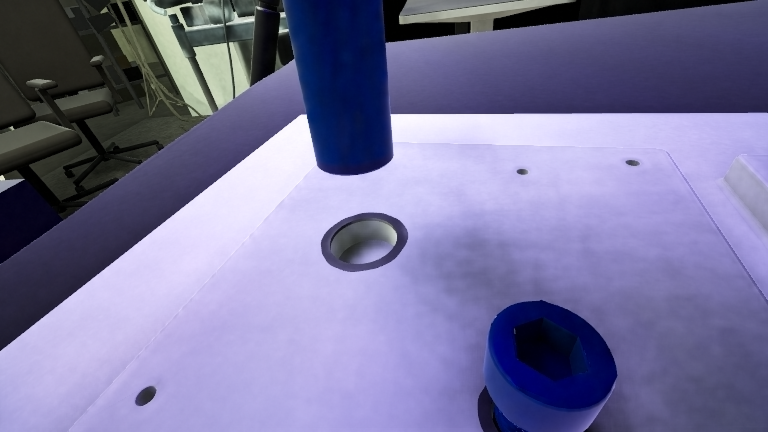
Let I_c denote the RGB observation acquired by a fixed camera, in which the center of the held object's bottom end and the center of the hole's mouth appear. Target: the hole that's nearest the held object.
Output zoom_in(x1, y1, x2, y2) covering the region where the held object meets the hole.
zoom_in(190, 0, 570, 380)
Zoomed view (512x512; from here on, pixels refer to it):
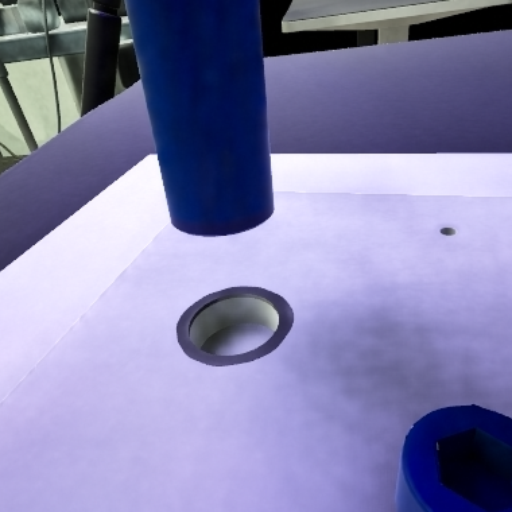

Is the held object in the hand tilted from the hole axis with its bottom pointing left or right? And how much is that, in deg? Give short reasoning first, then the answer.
Bottom at [223, 215]
20 mm back along its center line: [202, 73]
If it were straight, that would be at [194, 76]
The difference has a component of 8.9 px right
At about 7.73 px/mm, that's 8.9 / 7.73 = 1.2 mm
Its rear end leans asin(1.2 / 20) = 3° that way, so its bottom points left
Final answer: Left, 3 degrees

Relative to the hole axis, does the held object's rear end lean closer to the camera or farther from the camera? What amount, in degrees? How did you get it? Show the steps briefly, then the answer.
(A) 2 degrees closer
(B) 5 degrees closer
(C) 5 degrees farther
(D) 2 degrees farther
Bottom at [223, 215]
20 mm back along its center line: [202, 73]
If it were straight, that would be at [194, 76]
The difference has a component of 2.7 px farther from the camera
At about 1.61 px/mm, that's 2.7 / 1.61 = 1.7 mm
Its rear end leans asin(1.7 / 20) = 5° that way, so its bottom points closer to the camera
Final answer: C

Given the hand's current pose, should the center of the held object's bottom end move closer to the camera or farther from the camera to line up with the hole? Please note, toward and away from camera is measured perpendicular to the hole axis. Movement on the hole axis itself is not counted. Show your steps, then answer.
Bottom at [223, 215], hole at [233, 322]
Gap along the axis ≈ 22.5 mm
Pushed straight in, it lands at [245, 322]
Its miss has a component of 2.7 px closer to the camera
Scale that way ≈ 3.51 px/mm
Offset = 2.7 / 3.51 = 0.8 mm
Final answer: Farther

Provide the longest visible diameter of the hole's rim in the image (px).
91 px

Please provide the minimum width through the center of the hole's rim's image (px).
60 px

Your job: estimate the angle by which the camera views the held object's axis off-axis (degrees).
68 degrees

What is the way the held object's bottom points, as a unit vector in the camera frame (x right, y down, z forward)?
[0.09, 0.84, 0.54]

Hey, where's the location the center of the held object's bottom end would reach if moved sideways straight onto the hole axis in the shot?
[209, 215]
